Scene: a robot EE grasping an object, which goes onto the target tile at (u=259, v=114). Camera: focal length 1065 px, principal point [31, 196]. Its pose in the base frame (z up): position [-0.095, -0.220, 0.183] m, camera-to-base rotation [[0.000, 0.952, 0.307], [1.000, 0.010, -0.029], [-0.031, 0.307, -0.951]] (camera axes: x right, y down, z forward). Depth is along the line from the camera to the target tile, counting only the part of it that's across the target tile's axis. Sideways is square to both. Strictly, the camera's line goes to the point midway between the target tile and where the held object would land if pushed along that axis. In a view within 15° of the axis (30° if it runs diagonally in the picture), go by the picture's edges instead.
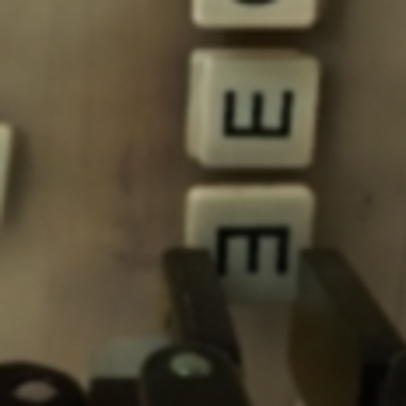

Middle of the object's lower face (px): [245, 241]
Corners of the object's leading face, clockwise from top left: [187, 184], [309, 182], [302, 296], [184, 297]
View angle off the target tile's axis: 17 deg
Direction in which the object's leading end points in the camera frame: [0.00, -0.29, 0.96]
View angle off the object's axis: 22 deg
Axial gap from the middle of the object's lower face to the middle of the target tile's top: 14.2 mm
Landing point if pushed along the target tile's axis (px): [232, 212]
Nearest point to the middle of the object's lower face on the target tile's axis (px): [275, 136]
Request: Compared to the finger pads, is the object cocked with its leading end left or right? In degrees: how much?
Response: Can't tell exactly from this view: somewhere between 22 deg left and 8 deg right. A closer look or another angle would help.
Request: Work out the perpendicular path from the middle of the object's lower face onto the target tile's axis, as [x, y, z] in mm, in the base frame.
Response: [-17.2, 3.5, 0.0]
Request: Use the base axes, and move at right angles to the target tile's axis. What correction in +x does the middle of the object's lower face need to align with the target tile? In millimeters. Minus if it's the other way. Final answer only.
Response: -17.2
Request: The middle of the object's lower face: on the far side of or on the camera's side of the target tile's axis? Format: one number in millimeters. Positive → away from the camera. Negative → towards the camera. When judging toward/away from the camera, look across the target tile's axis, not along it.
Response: 12.8
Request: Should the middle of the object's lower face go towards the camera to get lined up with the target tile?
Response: Yes
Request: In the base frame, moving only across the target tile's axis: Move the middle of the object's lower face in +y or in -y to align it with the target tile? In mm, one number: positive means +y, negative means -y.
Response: 3.5
